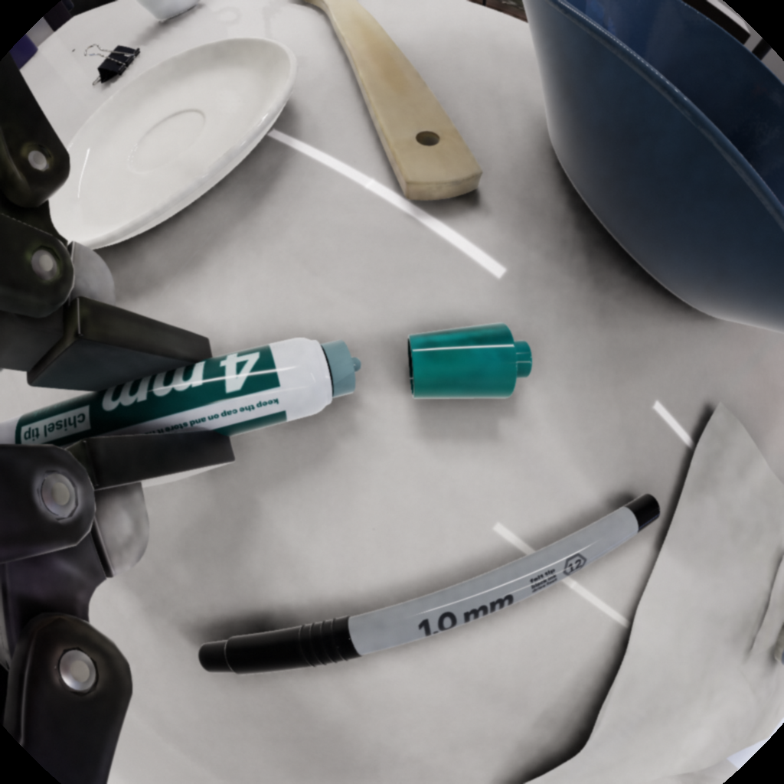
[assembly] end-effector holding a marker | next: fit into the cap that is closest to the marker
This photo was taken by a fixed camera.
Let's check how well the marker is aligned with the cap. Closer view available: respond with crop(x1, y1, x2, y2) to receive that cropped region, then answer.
crop(180, 160, 480, 460)
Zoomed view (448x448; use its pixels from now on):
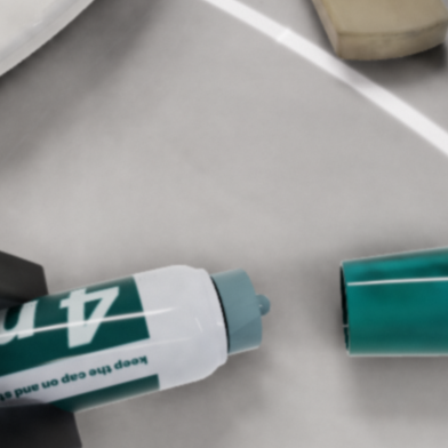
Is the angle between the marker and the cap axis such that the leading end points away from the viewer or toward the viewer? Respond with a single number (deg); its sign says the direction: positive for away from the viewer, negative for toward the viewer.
23
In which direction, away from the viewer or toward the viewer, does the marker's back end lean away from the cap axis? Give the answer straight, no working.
Toward
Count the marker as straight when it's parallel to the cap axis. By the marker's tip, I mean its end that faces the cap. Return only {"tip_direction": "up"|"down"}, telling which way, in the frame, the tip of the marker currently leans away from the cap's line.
{"tip_direction": "up"}
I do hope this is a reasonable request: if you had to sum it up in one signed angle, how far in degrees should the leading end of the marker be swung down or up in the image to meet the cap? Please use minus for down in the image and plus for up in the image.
-8°
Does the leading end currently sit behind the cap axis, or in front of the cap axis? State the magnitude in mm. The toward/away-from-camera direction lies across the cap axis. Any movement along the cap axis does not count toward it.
Unclear from this view: somewhere between 7.0 mm in front and 7.0 mm behind. I'd look again from closer, or from another side.
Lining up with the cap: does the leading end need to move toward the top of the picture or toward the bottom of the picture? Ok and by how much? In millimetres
Down, 1.7 mm
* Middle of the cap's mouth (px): [344, 308]
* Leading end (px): [270, 302]
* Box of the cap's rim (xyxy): [340, 265, 348, 351]
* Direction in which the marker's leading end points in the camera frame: [0.90, -0.24, 0.37]
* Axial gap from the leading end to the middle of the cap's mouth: 11.4 mm
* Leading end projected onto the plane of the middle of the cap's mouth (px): [343, 297]
